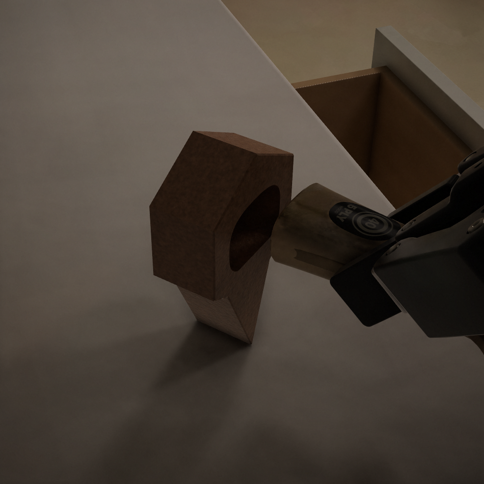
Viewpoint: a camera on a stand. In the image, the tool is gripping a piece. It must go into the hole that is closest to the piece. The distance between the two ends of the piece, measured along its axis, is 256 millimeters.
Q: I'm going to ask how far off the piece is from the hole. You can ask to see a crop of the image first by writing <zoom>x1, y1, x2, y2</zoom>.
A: <zoom>140, 90, 370, 320</zoom>
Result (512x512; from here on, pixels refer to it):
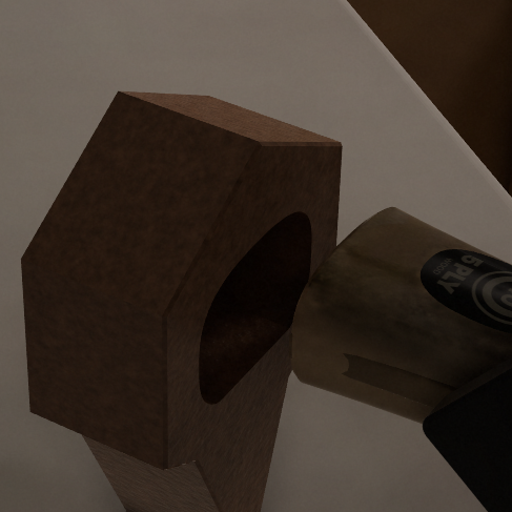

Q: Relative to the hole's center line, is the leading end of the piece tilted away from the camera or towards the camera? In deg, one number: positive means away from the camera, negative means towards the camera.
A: 3

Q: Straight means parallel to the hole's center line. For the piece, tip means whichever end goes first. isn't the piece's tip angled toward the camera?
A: no

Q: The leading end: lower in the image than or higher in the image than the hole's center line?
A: higher

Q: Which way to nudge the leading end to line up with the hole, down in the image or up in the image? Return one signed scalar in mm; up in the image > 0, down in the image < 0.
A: -7.4

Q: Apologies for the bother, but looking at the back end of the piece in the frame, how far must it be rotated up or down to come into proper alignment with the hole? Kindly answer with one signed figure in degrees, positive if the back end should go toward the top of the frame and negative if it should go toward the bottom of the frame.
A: +2°

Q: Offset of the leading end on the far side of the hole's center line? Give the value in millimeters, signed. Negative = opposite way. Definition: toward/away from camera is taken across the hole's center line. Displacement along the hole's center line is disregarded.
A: 11.0

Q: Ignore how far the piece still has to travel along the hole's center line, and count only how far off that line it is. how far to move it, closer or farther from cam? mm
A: closer, 11.0 mm

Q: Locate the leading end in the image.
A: (341, 288)

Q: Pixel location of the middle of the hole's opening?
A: (257, 303)

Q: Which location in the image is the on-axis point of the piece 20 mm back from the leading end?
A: (445, 332)

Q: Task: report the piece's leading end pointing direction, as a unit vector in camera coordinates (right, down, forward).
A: [-0.81, -0.37, 0.44]

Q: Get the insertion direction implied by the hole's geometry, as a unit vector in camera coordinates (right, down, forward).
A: [-0.85, -0.34, 0.40]

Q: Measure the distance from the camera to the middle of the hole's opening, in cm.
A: 34.3 cm

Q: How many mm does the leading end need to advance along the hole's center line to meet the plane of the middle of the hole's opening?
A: 8.5 mm

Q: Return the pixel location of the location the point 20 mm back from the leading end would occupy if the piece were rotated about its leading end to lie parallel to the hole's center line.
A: (449, 329)

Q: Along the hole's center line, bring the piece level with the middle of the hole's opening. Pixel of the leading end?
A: (297, 271)
